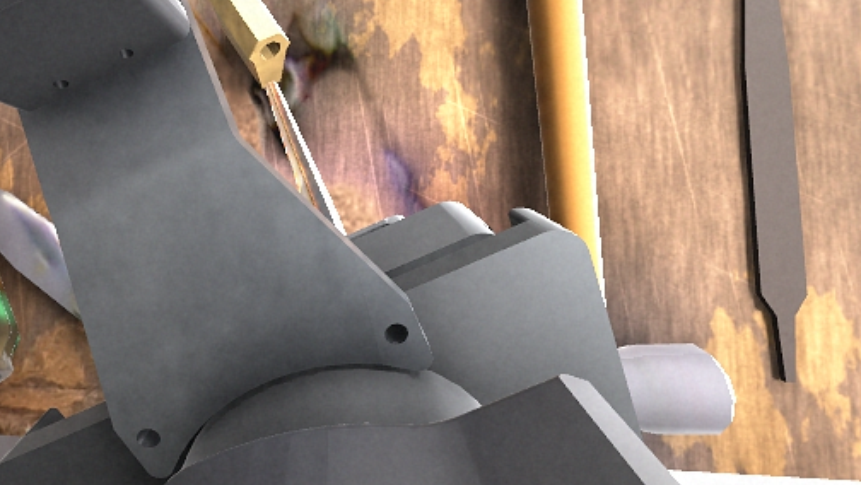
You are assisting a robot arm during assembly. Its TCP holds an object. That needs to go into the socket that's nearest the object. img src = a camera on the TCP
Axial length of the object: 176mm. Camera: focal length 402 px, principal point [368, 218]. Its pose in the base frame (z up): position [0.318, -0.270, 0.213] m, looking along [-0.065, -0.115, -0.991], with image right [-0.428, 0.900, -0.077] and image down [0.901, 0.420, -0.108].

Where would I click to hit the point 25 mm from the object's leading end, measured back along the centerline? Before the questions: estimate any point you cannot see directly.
[288, 129]
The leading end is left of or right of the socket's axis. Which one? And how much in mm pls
8.8 mm left
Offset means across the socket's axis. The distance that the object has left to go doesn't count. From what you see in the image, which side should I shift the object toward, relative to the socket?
The right
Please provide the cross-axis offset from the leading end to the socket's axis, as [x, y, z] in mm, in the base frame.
[-7.6, 4.5, -3.1]
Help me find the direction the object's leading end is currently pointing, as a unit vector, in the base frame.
[-0.66, -0.74, -0.13]
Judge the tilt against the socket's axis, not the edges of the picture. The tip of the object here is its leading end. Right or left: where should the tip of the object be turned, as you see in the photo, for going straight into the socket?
left
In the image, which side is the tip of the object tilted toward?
Right
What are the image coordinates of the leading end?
[271, 85]
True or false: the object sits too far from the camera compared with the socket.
False
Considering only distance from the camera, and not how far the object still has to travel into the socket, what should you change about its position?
Move it farther from the camera
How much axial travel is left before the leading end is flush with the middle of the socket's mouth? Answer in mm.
16.9 mm
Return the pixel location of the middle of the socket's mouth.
[270, 50]
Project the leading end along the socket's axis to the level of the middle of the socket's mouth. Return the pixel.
[252, 57]
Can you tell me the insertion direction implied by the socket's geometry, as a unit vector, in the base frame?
[-0.51, -0.86, 0.00]
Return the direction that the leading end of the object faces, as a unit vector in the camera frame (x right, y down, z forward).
[-0.38, -0.89, 0.26]
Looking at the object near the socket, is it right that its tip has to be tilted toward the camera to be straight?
Yes
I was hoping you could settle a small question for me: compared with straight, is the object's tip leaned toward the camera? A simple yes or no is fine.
No
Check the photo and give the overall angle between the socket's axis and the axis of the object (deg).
13
